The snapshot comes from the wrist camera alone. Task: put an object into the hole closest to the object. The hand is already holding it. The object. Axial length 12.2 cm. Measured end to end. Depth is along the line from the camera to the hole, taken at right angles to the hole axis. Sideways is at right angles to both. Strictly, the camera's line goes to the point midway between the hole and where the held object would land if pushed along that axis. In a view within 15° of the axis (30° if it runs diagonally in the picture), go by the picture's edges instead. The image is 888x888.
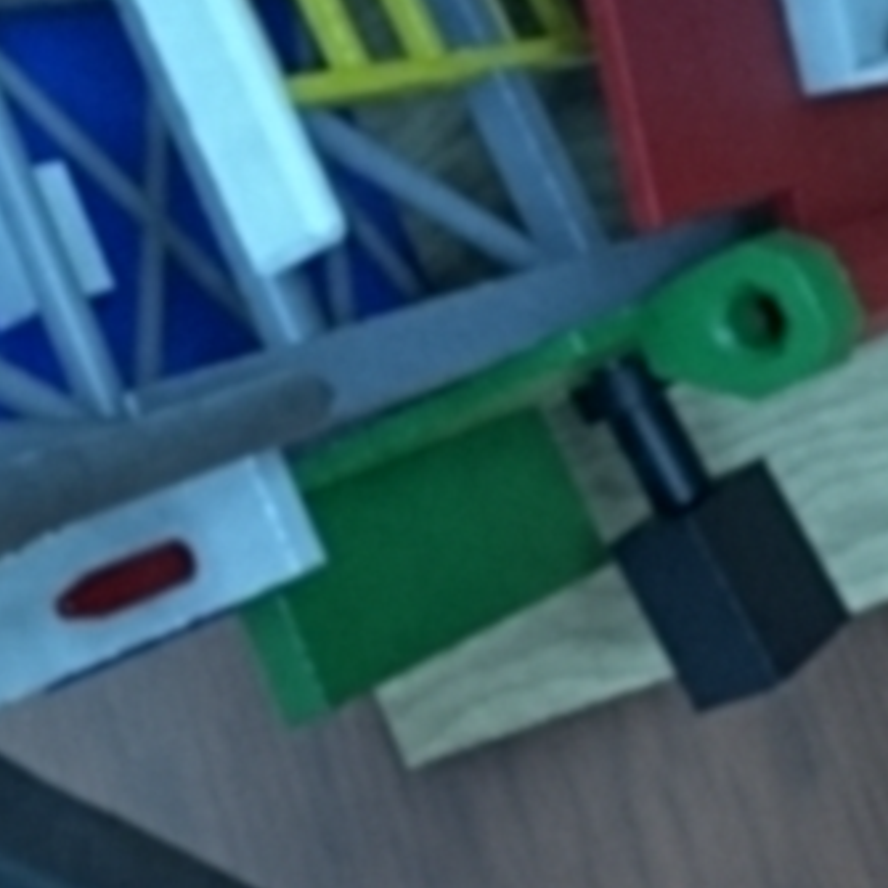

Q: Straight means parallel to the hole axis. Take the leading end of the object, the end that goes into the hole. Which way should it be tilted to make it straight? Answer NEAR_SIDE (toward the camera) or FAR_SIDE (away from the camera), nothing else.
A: NEAR_SIDE
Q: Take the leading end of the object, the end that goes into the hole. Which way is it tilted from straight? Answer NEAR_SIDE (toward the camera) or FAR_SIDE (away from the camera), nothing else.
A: FAR_SIDE
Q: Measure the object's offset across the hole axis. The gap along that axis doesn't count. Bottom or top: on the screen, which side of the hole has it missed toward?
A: top
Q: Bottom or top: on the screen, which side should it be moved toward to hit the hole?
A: bottom
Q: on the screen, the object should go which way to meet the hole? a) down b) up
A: a
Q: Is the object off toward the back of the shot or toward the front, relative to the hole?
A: Toward the back
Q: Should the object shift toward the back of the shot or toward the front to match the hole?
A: Toward the front
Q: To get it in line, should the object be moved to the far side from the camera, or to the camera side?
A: To the camera side, 9.2 mm.
